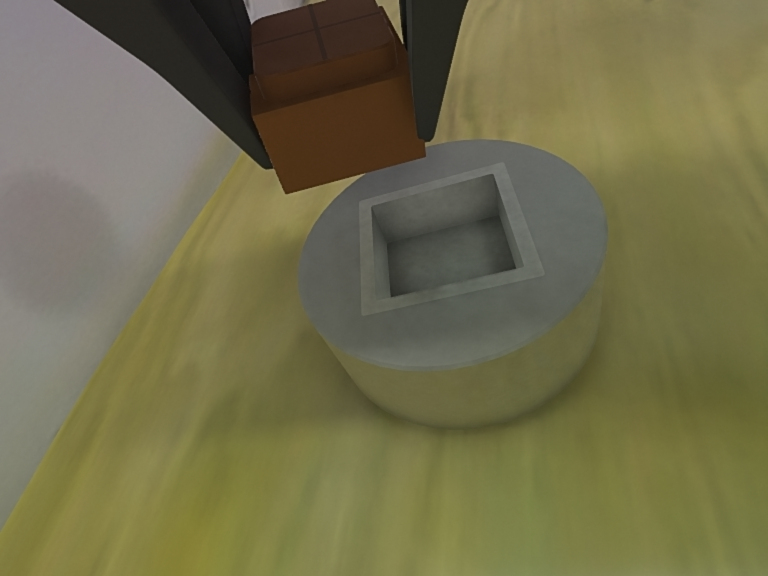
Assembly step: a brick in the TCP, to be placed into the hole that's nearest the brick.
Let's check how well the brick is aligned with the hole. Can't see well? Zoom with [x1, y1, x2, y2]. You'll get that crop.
[210, 0, 600, 390]
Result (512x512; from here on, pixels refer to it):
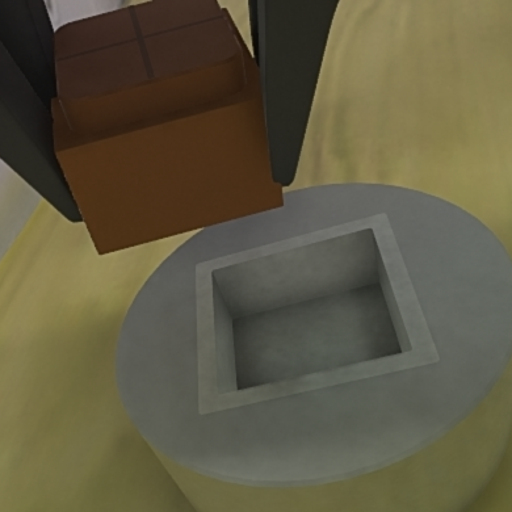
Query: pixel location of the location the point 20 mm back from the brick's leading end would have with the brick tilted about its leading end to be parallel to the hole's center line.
[131, 68]
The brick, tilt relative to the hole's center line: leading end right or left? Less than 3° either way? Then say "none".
Left
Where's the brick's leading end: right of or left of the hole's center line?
Left
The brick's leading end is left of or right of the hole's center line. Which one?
Left
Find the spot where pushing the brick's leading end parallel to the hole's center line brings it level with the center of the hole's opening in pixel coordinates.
[212, 264]
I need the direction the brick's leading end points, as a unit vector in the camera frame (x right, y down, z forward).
[0.16, 0.60, 0.79]
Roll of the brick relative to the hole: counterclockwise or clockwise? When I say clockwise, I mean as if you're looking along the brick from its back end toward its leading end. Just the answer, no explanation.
Counterclockwise
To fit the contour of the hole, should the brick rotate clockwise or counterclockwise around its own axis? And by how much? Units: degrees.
Clockwise, 8.7°
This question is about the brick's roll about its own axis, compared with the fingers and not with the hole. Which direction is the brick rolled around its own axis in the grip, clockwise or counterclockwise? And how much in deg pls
Counterclockwise, 8.8°
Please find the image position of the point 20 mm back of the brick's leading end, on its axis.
[147, 66]
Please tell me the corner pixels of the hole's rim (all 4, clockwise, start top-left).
[211, 270], [371, 227], [413, 350], [217, 395]
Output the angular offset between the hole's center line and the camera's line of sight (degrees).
46.4°
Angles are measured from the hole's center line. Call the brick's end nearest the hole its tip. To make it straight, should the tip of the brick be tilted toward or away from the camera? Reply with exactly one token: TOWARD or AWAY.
TOWARD
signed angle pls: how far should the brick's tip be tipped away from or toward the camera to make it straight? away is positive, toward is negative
-4.0°
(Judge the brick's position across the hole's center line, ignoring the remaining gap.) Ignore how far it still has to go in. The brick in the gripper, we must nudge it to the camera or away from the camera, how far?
To the camera, 20 mm.
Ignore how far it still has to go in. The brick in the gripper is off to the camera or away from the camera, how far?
Away from the camera, 20 mm.
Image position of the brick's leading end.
[176, 177]
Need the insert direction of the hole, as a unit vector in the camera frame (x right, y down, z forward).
[0.29, 0.61, 0.74]
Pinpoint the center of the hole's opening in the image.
[299, 305]
